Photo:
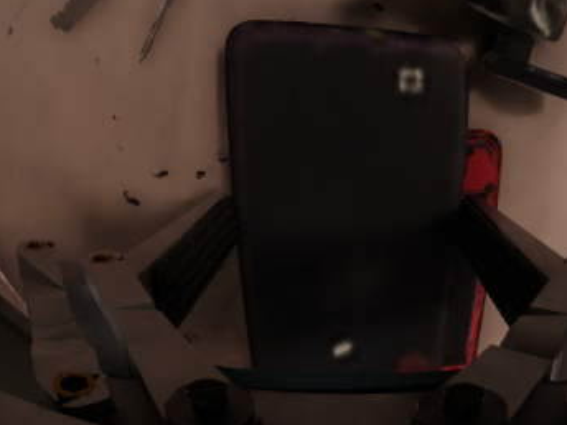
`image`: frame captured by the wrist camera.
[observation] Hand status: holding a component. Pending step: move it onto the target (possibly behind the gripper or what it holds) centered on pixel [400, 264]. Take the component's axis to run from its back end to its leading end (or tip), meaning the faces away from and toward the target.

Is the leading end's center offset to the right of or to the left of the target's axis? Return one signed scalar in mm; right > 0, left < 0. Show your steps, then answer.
Leading end at x=345, y=254, target at x=400, y=264
Gap along the axis ≈ 14.1 mm
Pushed straight on, it lands at x=345, y=236
Its miss has a component of 51.8 px left
Scale that way ≈ 2.49 px/mm
Offset = 51.8 / 2.49 = 20.8 mm
Answer: -20.8

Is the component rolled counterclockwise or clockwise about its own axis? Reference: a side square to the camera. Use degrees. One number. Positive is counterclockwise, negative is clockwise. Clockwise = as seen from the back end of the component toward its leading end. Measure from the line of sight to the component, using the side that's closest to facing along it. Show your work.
Across its leading end, its midline runs from x=234, y=248 to x=457, y=252
Square to the camera, that would run from x=234, y=246 to x=457, y=254
So it's rolled about 1° counterclockwise
Answer: 1

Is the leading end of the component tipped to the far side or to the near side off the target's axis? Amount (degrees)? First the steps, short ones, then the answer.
If it were straight, the component would be seen about 29° from end-on
It's seen about 30° from end-on
Its back end leans 30 - 29 = 1° to the far side, so its leading end points to the near side
Answer: 1° to the near side

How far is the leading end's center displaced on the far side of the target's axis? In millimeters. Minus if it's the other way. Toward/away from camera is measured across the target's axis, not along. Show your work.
Leading end at x=345, y=254, target at x=400, y=264
Gap along the axis ≈ 14.1 mm
Pushed straight on, it lands at x=345, y=236
Its miss has a component of 33.0 px to the near side
Scale that way ≈ 2.11 px/mm
Offset = 33.0 / 2.11 = 15.6 mm
Answer: -15.6

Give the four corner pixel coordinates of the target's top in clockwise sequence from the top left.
x=306, y=139, x=499, y=137, x=474, y=354, x=314, y=360

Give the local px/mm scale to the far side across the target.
2.0

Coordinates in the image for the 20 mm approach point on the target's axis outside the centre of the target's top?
x=406, y=290

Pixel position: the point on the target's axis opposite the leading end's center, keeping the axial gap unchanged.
x=404, y=282
